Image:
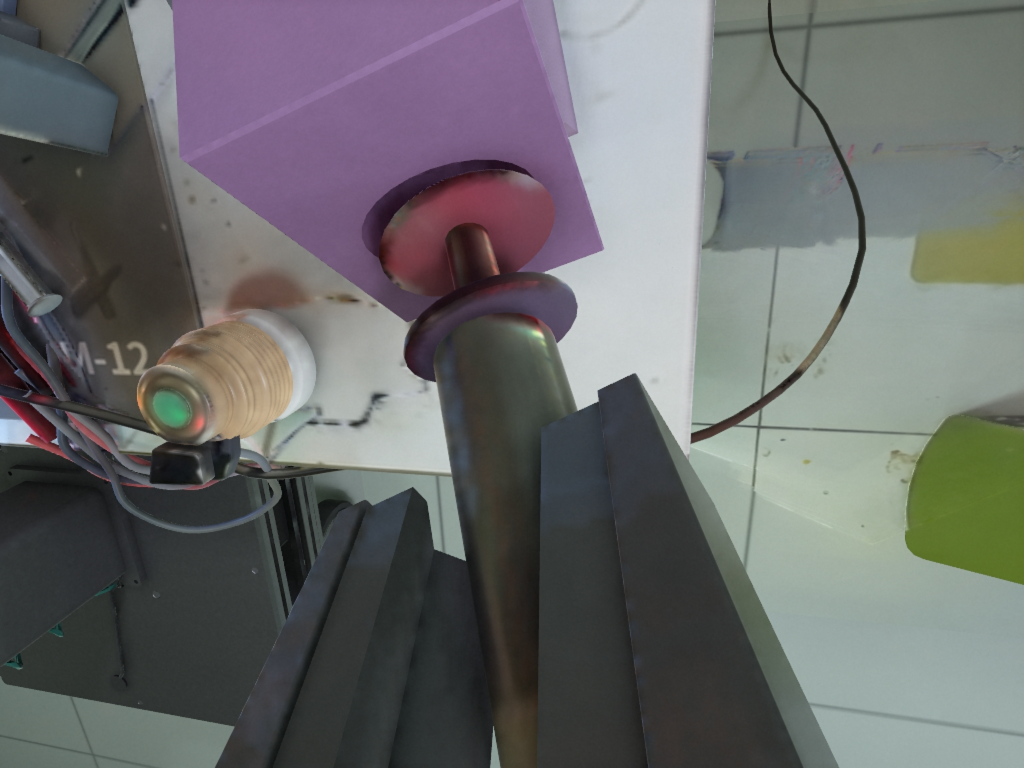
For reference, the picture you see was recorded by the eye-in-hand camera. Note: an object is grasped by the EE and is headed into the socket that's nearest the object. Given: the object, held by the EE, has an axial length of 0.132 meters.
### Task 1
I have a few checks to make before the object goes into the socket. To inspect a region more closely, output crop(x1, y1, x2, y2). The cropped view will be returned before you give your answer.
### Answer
crop(190, 100, 720, 630)
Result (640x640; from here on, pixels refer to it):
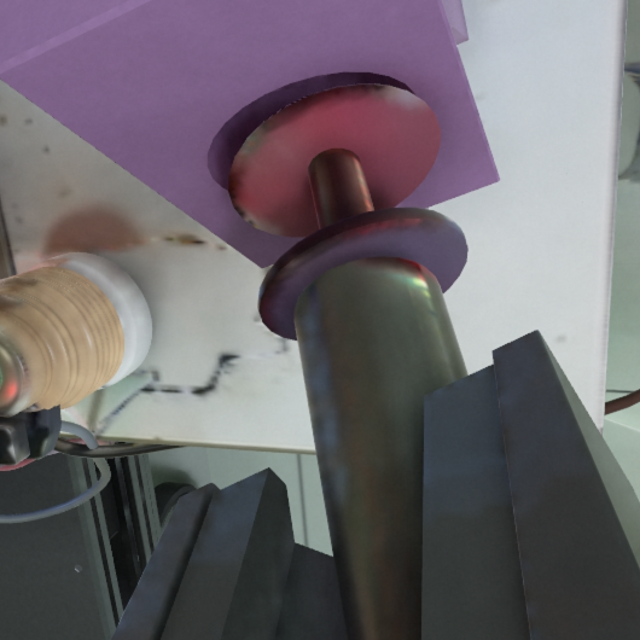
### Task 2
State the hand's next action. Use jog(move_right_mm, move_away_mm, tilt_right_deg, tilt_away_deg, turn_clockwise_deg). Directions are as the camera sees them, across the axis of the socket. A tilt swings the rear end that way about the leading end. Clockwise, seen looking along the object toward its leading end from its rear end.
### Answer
jog(-2.2, 0.2, 0, 14, 0)
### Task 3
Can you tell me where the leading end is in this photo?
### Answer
[332, 158]
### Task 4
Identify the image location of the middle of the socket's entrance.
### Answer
[314, 143]
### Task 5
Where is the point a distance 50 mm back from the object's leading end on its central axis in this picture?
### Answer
[403, 454]
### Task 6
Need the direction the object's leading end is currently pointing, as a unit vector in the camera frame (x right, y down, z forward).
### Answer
[-0.21, -0.82, 0.53]
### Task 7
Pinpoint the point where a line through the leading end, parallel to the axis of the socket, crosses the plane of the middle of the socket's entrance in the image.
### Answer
[327, 139]
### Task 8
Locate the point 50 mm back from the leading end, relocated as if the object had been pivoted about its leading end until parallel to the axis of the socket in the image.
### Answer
[407, 479]
